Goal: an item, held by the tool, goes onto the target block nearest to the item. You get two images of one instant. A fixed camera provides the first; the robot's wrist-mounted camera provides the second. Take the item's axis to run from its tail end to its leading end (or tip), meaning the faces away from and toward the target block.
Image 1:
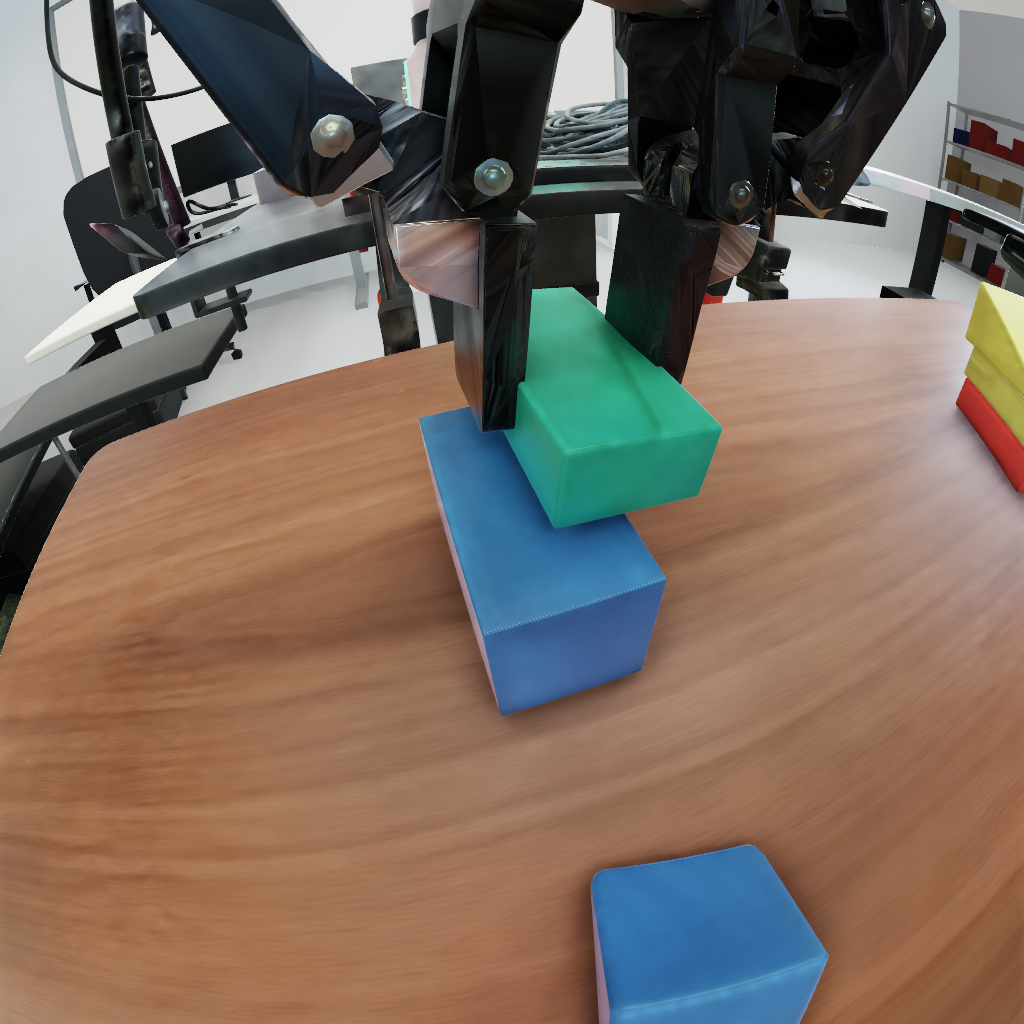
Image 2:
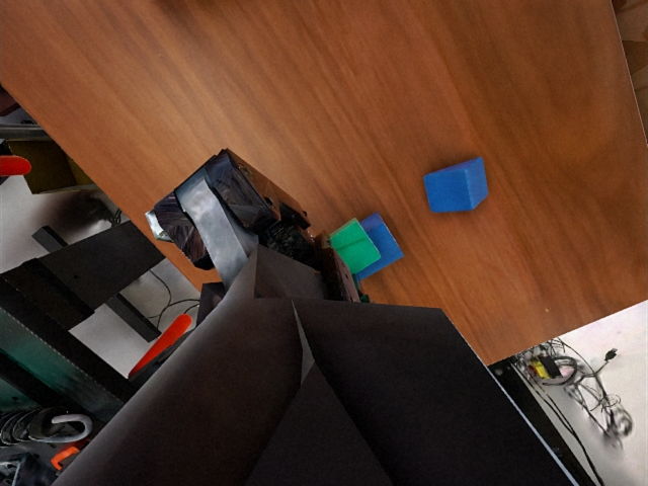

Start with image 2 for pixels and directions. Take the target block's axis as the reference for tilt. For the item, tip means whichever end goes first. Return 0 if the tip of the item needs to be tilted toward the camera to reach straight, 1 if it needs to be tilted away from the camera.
0
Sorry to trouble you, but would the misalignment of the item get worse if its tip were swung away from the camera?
Yes
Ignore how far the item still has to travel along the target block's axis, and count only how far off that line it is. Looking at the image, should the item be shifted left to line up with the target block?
No
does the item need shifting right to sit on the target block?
yes
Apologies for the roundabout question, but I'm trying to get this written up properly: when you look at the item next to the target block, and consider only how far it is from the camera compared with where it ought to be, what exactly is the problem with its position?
It's too close to the camera
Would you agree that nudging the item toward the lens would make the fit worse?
Yes
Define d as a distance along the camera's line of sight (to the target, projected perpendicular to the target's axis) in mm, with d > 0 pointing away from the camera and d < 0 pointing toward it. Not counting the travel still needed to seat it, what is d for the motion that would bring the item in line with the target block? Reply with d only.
5
